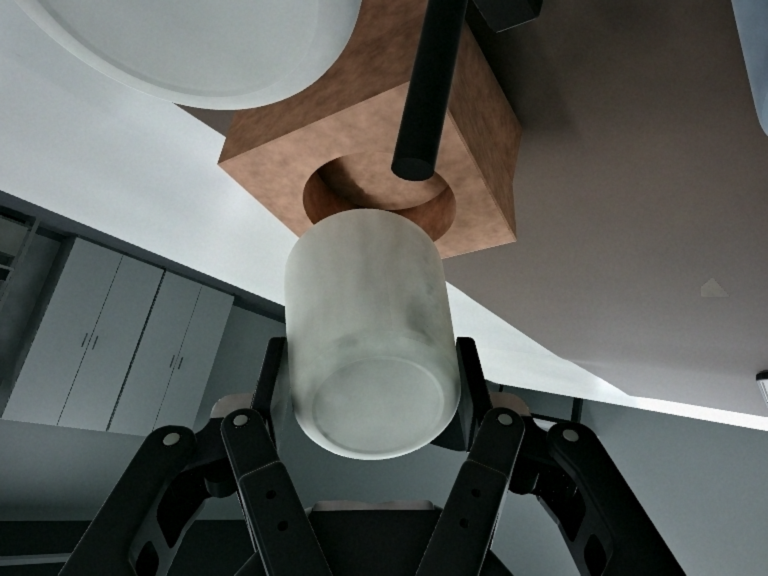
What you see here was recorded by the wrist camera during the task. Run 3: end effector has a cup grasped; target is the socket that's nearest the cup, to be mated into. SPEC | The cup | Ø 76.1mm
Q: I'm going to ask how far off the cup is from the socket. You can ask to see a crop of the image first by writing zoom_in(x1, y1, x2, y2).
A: zoom_in(170, 50, 630, 510)
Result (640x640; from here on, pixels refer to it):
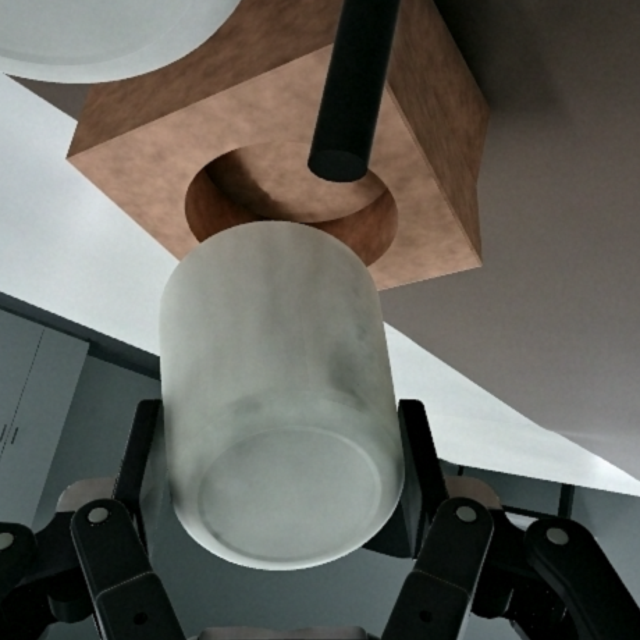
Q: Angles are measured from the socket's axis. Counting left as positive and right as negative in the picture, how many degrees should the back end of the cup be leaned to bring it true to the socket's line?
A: 6.6°
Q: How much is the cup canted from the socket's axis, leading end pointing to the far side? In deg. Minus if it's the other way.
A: 29.1
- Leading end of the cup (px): (270, 324)
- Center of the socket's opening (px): (290, 222)
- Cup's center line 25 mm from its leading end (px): (275, 364)
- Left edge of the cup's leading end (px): (158, 318)
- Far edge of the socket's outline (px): (284, 282)
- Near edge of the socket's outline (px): (300, 142)
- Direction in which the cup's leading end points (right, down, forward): [-0.09, -0.51, 0.85]
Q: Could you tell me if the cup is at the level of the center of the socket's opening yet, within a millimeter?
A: No
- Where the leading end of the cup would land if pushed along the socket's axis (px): (281, 224)
